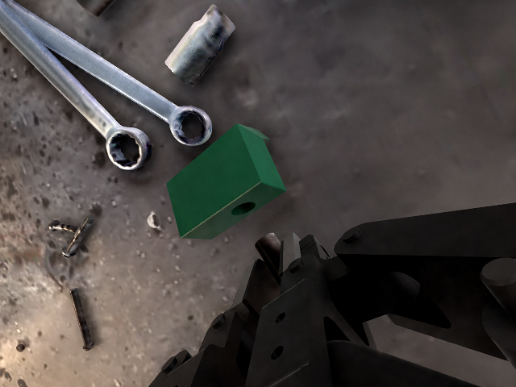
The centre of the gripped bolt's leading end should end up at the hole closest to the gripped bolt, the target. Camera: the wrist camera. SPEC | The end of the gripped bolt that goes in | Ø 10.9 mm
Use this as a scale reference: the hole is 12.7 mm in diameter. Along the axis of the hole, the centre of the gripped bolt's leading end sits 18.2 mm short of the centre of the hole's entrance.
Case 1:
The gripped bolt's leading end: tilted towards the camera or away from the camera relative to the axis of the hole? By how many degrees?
2° away

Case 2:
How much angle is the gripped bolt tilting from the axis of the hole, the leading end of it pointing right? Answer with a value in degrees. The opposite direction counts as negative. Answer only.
-12

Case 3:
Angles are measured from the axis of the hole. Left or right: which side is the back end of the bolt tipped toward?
Right
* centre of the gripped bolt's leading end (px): (264, 239)
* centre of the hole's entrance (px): (243, 208)
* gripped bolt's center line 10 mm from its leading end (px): (276, 257)
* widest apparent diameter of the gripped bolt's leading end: 23 px
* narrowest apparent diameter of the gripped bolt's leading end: 7 px
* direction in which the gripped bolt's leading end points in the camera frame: [-0.53, -0.73, 0.43]
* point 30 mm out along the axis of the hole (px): (265, 267)
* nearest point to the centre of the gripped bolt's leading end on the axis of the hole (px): (256, 242)
